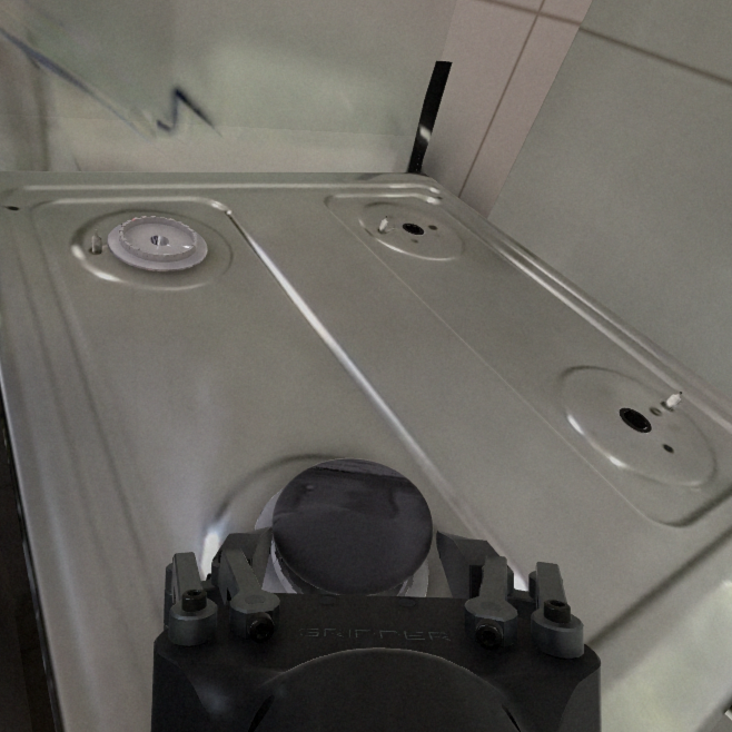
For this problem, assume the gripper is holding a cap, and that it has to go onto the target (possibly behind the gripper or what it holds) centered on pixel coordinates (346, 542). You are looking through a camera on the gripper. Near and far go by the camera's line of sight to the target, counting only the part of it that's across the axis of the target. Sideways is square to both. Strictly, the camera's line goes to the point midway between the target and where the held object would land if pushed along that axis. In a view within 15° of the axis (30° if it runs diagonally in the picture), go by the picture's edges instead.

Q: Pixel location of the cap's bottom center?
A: (352, 521)
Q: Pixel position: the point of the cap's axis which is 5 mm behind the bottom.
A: (352, 514)
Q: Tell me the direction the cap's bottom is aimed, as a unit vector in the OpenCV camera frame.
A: [0.01, 0.85, 0.52]
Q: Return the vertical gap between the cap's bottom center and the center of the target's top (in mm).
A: 11 mm
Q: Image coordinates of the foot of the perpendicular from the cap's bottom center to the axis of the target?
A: (353, 529)
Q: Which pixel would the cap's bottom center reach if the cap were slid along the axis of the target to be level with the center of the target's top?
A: (345, 534)
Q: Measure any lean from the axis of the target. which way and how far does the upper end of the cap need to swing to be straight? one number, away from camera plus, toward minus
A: -2°
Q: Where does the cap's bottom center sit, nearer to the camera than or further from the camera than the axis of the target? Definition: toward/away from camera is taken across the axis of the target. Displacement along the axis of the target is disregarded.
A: Further
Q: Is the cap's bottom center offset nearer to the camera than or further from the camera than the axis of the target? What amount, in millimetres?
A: Further, 3 mm
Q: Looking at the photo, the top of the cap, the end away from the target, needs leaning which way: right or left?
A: right
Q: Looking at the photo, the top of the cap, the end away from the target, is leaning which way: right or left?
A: left
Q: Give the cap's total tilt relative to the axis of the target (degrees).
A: 16°
